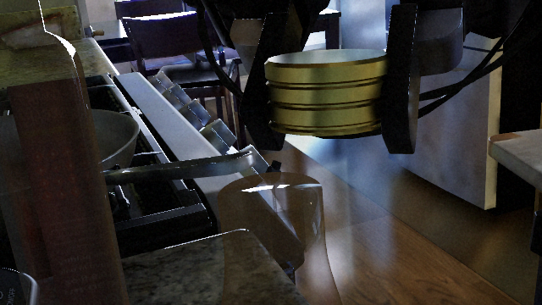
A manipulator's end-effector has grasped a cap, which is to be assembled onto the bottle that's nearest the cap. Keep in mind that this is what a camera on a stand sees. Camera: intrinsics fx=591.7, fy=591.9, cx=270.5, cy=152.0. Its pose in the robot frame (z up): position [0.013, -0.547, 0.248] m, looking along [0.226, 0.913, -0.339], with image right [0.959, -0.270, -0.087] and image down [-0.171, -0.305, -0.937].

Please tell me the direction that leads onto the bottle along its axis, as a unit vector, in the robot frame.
[0.00, 0.00, -1.00]
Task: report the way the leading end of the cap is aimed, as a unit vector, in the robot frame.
[-0.04, -0.07, -1.00]
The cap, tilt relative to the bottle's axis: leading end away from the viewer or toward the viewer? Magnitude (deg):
5° toward
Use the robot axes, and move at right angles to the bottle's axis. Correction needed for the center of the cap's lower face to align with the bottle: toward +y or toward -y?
+y
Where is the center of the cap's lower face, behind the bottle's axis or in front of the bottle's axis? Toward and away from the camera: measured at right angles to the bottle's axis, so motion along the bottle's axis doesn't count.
in front
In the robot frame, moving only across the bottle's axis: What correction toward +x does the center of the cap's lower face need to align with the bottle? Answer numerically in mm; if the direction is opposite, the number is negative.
-16.4
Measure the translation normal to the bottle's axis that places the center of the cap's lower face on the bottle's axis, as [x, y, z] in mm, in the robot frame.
[-16.4, 11.5, 0.0]
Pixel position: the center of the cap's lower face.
[329, 121]
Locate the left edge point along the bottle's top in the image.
[217, 195]
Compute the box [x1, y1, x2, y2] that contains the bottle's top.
[217, 172, 322, 215]
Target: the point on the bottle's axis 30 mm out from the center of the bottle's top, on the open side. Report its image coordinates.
[260, 96]
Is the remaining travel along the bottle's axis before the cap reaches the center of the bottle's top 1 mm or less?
no
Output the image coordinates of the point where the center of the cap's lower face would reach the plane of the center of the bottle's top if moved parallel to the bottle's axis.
[333, 195]
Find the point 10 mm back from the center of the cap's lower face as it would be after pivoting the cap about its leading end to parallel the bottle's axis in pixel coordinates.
[327, 87]
